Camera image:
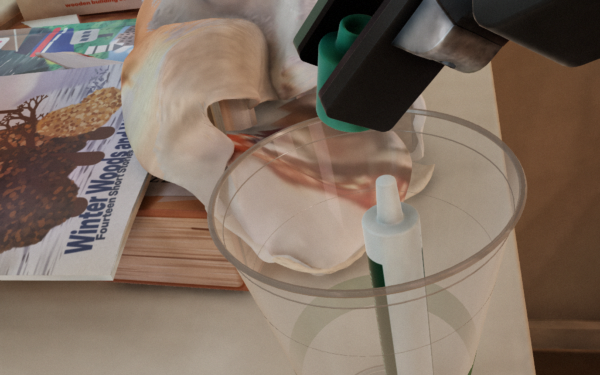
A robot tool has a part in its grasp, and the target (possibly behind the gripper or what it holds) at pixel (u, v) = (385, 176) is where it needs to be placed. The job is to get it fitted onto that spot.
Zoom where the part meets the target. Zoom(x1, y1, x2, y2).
zoom(250, 60, 430, 240)
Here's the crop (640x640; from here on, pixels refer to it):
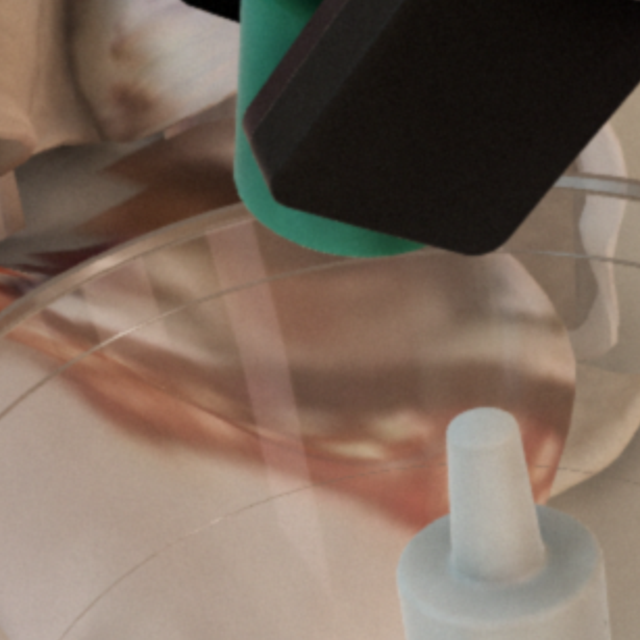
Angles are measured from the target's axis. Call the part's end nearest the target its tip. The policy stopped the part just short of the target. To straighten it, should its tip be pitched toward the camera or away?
Its tip should be pitched toward the camera.
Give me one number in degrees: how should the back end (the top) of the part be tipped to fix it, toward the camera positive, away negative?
-12°
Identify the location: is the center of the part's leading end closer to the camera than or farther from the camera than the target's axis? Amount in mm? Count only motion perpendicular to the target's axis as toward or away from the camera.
3.9 mm closer
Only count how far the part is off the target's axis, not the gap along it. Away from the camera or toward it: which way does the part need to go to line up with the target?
away
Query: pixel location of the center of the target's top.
[481, 414]
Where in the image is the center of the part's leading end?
[354, 186]
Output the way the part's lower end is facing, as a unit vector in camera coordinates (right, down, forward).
[-0.05, 0.68, 0.73]
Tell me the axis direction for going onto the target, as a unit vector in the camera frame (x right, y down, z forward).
[0.16, 0.81, 0.56]
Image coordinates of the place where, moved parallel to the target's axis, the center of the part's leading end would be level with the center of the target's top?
[389, 451]
